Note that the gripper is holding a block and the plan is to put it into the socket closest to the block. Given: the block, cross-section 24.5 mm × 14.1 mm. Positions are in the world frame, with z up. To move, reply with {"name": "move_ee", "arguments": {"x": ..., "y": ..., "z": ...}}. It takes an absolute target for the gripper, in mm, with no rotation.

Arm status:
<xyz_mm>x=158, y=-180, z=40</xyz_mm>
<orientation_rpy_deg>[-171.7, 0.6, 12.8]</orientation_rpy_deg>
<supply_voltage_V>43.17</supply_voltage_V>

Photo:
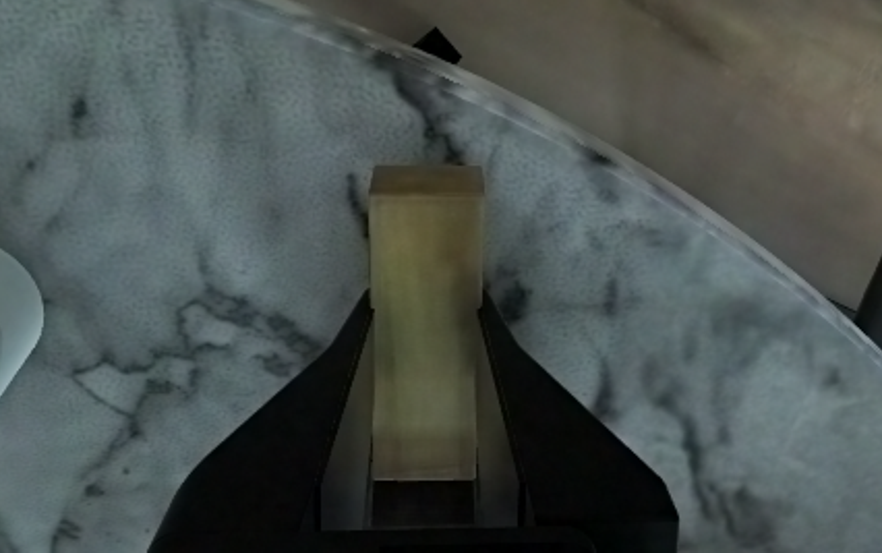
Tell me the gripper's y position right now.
-180
